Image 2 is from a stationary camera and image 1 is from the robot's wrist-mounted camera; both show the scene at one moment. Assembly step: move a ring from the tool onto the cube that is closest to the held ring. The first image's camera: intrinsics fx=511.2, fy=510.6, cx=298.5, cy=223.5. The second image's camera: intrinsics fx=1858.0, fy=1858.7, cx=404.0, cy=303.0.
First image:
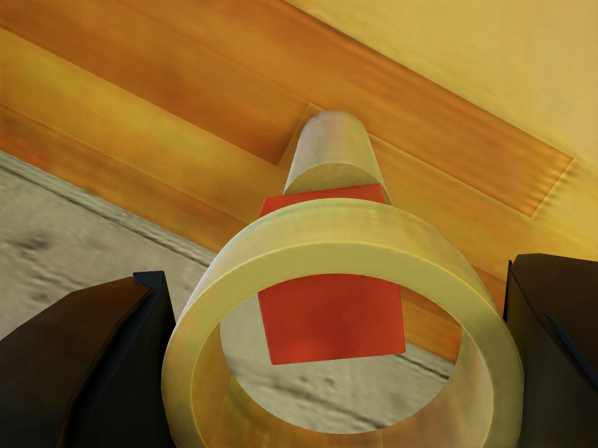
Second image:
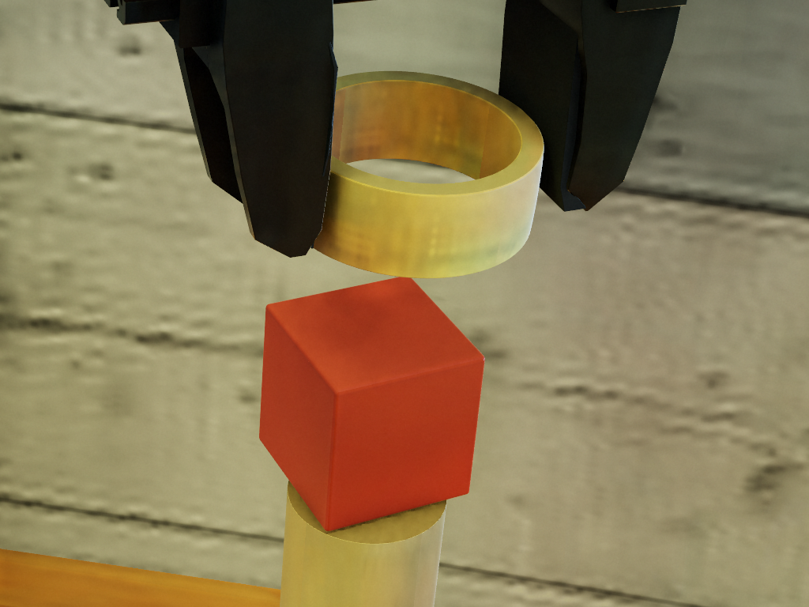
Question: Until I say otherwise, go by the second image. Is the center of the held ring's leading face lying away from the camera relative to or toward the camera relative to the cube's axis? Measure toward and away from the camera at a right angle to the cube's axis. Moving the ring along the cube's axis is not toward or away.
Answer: toward
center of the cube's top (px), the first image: (329,302)
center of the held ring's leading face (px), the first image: (338,337)
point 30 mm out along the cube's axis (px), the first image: (328,401)
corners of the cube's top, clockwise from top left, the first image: (245,244), (395,227), (407,355), (270,367)
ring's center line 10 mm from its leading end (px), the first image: (338,382)
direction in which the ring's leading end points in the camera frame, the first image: [0.08, -0.34, 0.94]
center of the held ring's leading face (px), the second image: (405,210)
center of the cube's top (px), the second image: (374,329)
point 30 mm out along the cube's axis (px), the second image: (387,180)
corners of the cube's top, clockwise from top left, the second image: (263,302), (409,272), (488,357), (335,392)
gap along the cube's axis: 31.3 mm
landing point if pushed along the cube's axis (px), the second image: (390,369)
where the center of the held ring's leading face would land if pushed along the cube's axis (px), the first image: (336,247)
